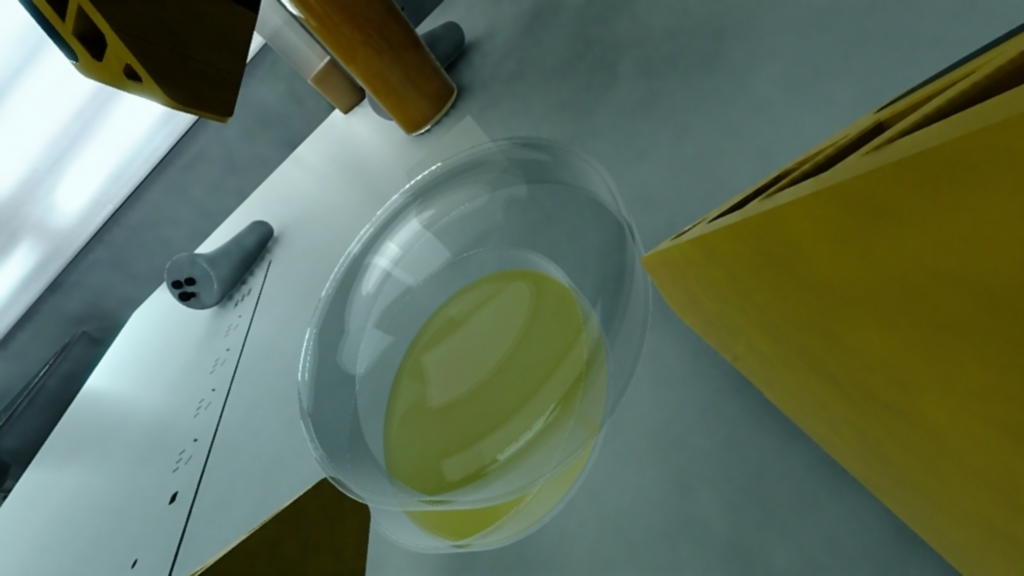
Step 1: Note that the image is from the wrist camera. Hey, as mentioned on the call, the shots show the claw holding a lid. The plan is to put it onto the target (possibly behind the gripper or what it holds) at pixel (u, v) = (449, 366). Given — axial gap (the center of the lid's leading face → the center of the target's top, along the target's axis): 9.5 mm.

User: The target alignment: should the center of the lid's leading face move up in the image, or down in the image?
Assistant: Down

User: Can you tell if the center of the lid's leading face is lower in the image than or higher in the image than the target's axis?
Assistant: Higher

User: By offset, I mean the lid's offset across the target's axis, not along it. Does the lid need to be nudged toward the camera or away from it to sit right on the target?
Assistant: Away from it

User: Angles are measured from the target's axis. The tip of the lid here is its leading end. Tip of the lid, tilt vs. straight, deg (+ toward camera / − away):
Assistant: -5°

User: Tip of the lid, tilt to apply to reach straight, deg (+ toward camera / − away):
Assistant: 5°
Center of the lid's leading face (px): (475, 311)
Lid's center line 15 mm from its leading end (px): (445, 288)
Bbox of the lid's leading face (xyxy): [355, 182, 651, 507]
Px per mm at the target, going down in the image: 3.1
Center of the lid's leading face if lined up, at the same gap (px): (429, 356)
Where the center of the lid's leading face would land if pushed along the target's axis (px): (493, 323)
